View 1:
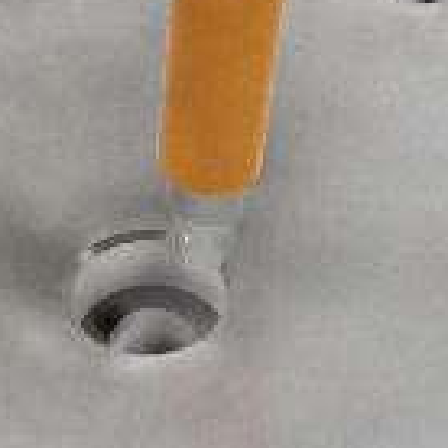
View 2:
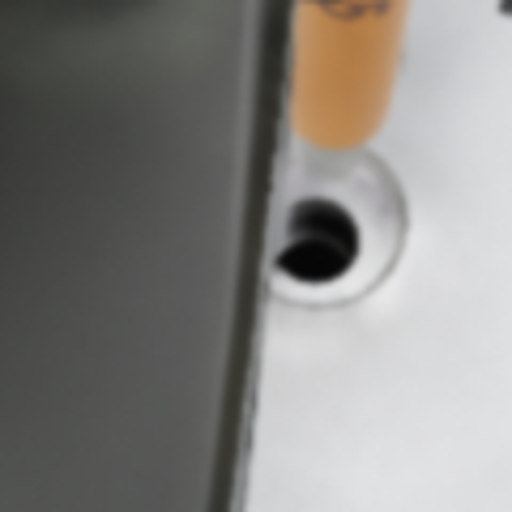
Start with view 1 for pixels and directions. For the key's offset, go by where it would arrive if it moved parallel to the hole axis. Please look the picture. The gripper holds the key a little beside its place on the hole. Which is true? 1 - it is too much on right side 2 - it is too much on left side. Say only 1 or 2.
1
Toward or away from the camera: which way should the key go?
Toward the camera
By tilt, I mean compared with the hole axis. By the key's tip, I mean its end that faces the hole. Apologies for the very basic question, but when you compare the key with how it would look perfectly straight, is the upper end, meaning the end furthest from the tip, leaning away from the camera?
Yes
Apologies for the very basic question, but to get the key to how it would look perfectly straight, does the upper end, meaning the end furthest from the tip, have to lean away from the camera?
No
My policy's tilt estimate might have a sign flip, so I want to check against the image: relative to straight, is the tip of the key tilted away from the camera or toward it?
The tip is tilted toward the camera.
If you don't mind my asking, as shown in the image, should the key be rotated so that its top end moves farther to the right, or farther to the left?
Its top end should move 5° farther to the left.
